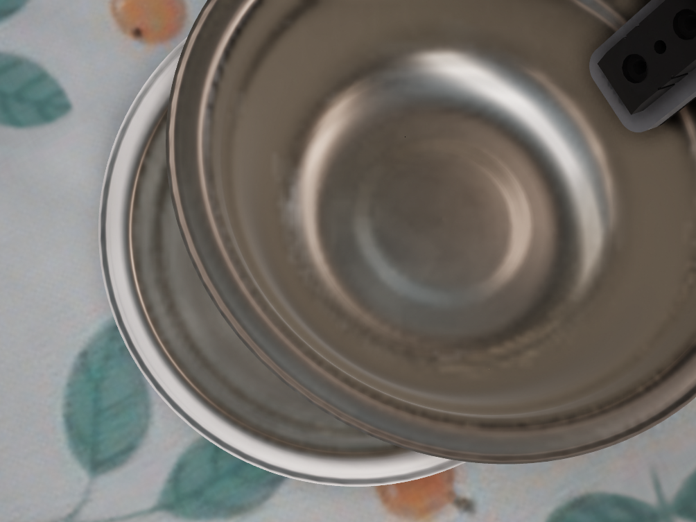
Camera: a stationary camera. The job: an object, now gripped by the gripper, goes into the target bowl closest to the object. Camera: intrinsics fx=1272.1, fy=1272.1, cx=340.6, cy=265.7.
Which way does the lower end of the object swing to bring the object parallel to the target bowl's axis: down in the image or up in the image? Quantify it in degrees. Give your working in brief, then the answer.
Lower end at (440, 220)
30 mm back along its center line: (469, 173)
If it were straight, that would be at (449, 204)
The difference has a component of 31.7 px up in the image
At about 4.52 px/mm, that's 31.7 / 4.52 = 7.0 mm
Its back end leans asin(7.0 / 30) = 13° that way, so its lower end points down in the image
So: 13 deg up

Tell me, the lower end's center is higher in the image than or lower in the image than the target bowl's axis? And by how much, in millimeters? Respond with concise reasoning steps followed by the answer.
Lower end at (440, 220), target bowl at (356, 225)
Gap along the axis ≈ 19.1 mm
Pushed straight in, it lands at (436, 229)
Its miss has a component of 3.5 px down in the image
Scale that way ≈ 3.87 px/mm
Offset = 3.5 / 3.87 = 0.9 mm
So: 0.9 mm lower

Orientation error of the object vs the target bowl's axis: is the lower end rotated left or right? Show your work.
Lower end at (440, 220)
30 mm back along its center line: (469, 173)
If it were straight, that would be at (449, 204)
The difference has a component of 20.9 px right
At about 4.57 px/mm, that's 20.9 / 4.57 = 4.6 mm
Its back end leans asin(4.6 / 30) = 9° that way, so its lower end points left
So: Left
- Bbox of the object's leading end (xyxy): [295, 88, 582, 362]
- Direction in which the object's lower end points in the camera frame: [-0.14, 0.31, 0.94]
